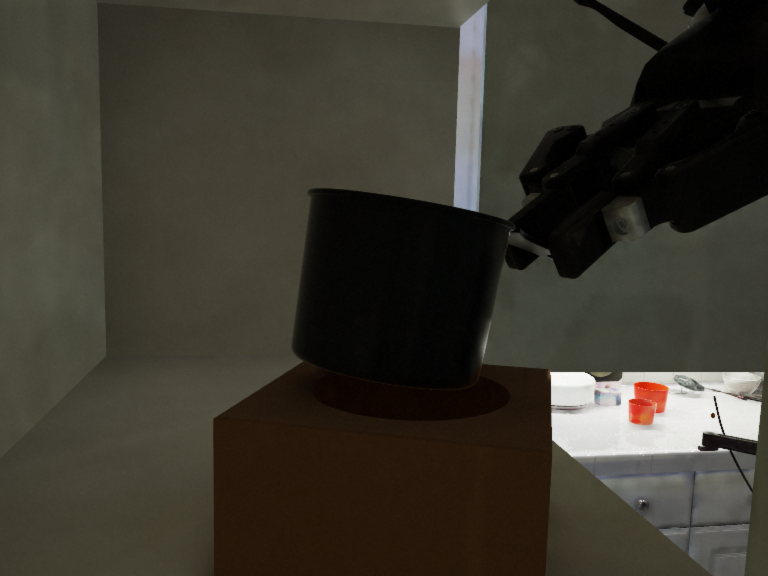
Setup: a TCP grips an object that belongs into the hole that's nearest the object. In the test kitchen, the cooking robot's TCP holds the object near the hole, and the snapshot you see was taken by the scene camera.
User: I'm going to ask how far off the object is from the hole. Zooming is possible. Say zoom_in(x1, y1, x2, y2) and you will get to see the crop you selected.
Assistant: zoom_in(160, 116, 620, 576)
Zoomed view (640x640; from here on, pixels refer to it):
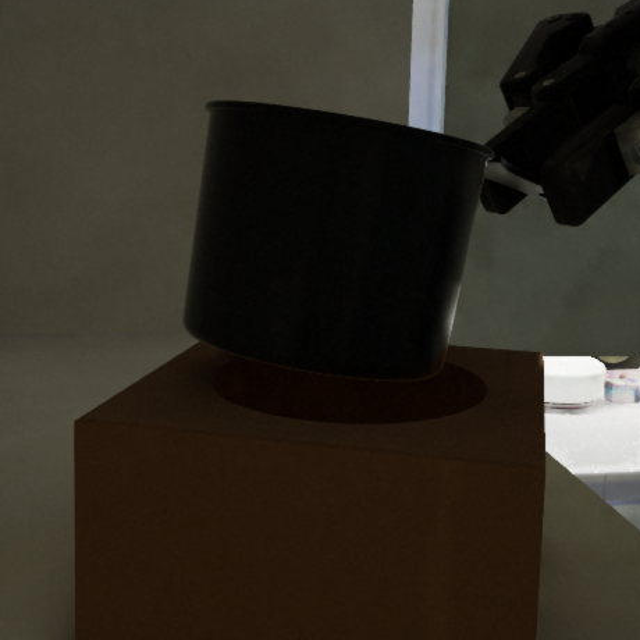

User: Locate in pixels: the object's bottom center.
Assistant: [311, 351]

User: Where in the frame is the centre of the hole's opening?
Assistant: [348, 380]

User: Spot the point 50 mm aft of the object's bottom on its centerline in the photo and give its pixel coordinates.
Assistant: [342, 168]

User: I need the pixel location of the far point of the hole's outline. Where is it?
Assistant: [346, 347]

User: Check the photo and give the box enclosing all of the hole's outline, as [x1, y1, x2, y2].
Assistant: [209, 347, 487, 424]

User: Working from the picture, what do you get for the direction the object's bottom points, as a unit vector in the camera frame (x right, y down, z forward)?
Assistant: [-0.17, 0.98, 0.04]

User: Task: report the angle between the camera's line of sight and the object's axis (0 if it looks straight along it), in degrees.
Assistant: 81°

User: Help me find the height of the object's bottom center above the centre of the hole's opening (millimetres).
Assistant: 7 mm

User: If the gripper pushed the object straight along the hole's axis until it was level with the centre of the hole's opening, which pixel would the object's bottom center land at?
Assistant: [310, 377]

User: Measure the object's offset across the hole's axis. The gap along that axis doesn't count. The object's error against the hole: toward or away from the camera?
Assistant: Away

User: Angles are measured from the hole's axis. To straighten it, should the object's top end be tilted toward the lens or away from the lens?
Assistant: Toward the lens, 5 degrees.

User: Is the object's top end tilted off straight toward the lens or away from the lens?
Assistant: Away from the lens, 5 degrees.

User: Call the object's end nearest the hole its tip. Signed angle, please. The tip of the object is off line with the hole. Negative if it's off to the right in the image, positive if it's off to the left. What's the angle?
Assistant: 8°

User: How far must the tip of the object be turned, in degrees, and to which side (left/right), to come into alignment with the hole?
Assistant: 8 degrees, right

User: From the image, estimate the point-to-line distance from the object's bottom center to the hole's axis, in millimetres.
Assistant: 10 mm
